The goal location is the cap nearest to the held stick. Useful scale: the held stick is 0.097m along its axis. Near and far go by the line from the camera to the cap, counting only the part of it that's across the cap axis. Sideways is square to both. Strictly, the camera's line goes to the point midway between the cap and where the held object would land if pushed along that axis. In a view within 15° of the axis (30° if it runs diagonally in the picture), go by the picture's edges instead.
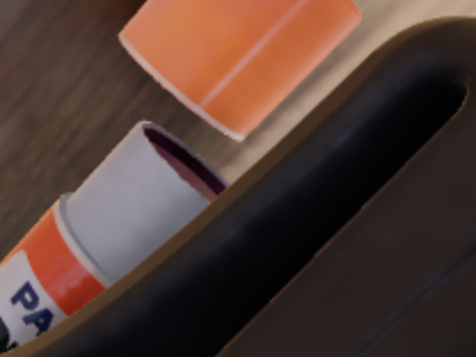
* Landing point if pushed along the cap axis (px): (229, 141)
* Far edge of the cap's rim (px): (187, 82)
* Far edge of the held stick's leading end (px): (204, 159)
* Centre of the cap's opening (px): (179, 86)
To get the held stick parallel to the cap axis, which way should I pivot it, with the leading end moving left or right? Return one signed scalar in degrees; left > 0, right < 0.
-0.2
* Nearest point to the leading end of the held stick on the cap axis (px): (153, 115)
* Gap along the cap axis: 6.5 mm
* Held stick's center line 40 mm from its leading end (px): (40, 328)
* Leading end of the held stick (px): (198, 171)
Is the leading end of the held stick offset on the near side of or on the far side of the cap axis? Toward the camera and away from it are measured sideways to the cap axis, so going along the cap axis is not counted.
Near side
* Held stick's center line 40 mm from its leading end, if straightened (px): (40, 327)
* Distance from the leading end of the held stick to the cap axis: 16.0 mm
